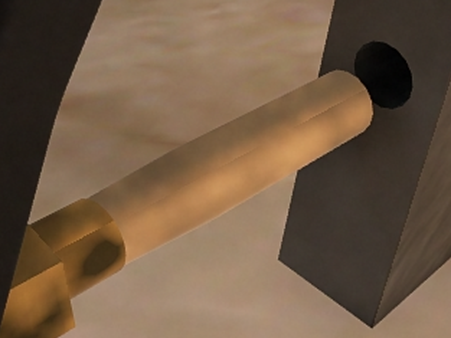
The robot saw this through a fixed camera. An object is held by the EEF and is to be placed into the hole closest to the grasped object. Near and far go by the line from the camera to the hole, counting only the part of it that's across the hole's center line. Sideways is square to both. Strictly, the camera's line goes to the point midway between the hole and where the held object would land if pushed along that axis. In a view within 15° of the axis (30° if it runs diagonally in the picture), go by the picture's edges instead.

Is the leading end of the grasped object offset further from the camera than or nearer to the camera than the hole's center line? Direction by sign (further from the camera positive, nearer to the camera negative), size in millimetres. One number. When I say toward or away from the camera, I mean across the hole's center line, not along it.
1

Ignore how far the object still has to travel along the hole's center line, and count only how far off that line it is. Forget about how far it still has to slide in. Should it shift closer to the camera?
Yes

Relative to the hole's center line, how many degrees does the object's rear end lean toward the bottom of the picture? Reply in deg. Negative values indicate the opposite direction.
-1

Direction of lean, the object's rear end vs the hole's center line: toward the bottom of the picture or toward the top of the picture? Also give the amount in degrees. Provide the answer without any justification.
1° up

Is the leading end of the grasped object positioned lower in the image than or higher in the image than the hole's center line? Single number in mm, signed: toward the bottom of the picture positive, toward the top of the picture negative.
1

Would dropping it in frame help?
No

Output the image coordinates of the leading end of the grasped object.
(345, 102)

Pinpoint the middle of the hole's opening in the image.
(382, 75)

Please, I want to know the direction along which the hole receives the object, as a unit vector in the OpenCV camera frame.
[0.56, -0.36, 0.74]

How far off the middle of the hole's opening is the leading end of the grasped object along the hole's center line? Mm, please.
9 mm

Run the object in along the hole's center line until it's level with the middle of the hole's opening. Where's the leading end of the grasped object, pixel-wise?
(379, 82)
